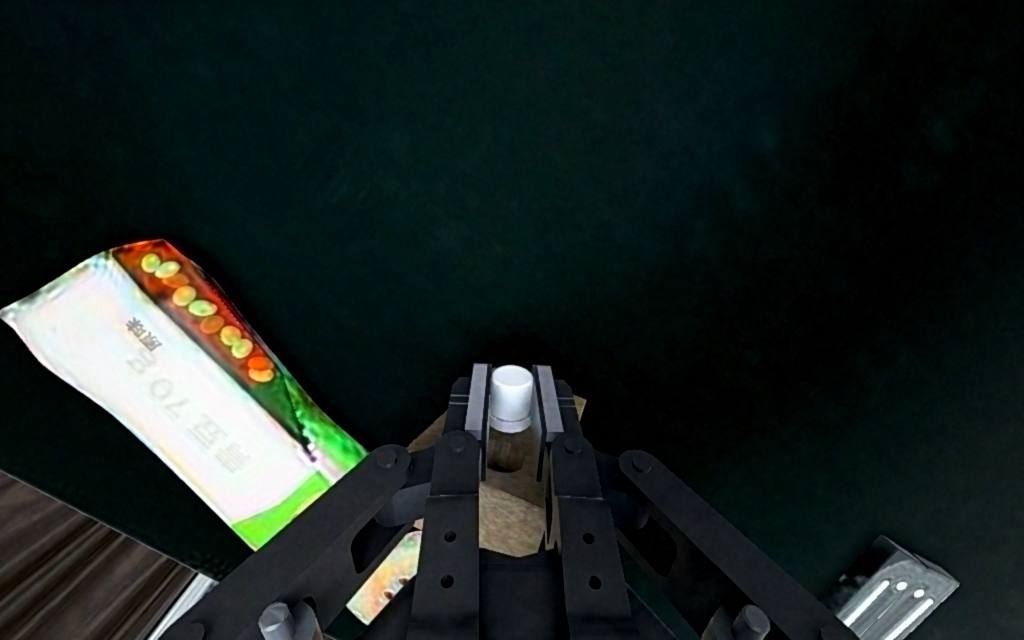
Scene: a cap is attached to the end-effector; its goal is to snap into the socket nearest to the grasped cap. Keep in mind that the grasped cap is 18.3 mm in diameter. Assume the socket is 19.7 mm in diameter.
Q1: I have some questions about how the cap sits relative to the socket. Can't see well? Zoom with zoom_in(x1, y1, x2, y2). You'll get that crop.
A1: zoom_in(430, 340, 610, 520)
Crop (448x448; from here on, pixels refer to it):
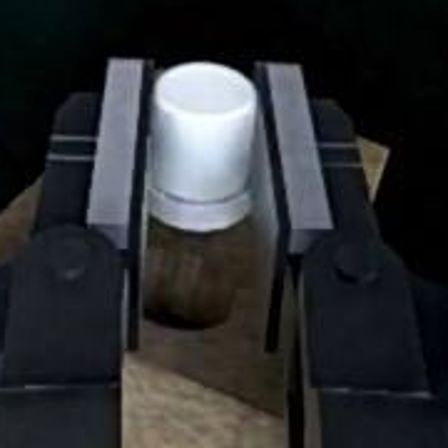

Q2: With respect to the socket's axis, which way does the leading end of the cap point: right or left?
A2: Right

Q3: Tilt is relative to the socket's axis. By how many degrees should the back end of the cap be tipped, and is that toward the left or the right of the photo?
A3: 8°, toward the right.

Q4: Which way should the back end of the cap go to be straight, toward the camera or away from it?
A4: Away from the camera, by 11°.

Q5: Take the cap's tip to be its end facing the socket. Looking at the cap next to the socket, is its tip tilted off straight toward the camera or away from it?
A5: Its tip is tilted off away from the camera.

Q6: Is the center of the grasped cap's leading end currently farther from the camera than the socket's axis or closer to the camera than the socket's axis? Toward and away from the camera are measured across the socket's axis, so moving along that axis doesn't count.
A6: Farther

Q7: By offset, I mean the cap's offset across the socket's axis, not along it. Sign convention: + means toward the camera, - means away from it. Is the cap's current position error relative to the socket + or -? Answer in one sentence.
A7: The error is -.
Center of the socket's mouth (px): (173, 286)
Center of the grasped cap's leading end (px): (196, 191)
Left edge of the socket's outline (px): (109, 268)
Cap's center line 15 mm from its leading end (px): (203, 111)
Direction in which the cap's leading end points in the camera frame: [-0.07, 0.90, 0.44]
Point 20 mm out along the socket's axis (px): (204, 170)
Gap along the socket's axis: 12.1 mm
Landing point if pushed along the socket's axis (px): (178, 258)
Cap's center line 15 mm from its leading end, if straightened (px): (219, 104)
